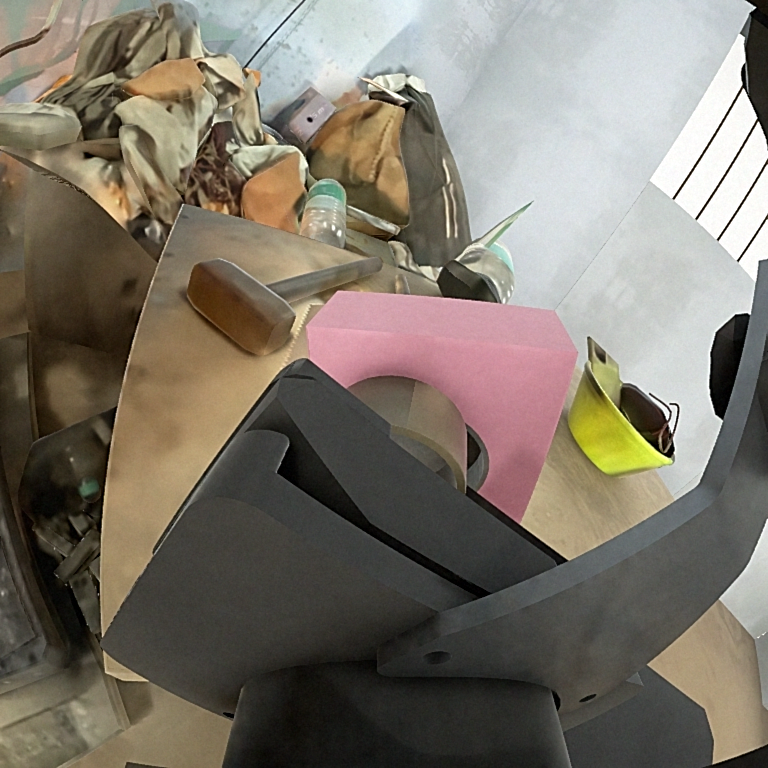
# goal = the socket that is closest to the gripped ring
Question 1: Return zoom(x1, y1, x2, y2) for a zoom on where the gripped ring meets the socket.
zoom(180, 240, 550, 610)
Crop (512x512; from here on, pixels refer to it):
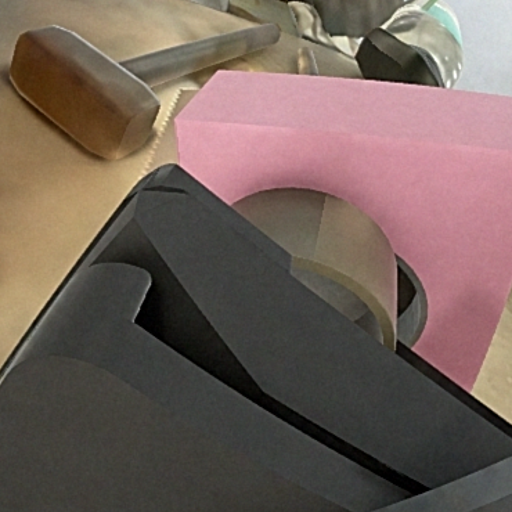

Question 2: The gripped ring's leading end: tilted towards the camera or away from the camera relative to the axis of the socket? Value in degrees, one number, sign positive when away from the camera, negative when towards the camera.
0

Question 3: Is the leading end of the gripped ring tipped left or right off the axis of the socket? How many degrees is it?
Left, 1°

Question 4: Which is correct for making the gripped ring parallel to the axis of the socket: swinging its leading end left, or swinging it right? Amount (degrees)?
Right, 1°

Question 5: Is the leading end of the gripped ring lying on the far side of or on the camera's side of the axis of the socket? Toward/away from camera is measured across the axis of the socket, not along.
Camera's side

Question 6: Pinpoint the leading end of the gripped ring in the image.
[299, 269]

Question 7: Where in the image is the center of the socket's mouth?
[326, 311]

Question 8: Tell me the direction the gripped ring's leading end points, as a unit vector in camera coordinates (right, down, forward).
[0.17, -0.53, 0.83]

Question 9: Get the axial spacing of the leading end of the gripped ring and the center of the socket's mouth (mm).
2.7 mm

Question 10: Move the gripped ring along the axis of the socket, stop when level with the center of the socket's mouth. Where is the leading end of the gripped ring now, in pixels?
[300, 263]

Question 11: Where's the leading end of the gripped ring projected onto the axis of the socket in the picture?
[325, 317]
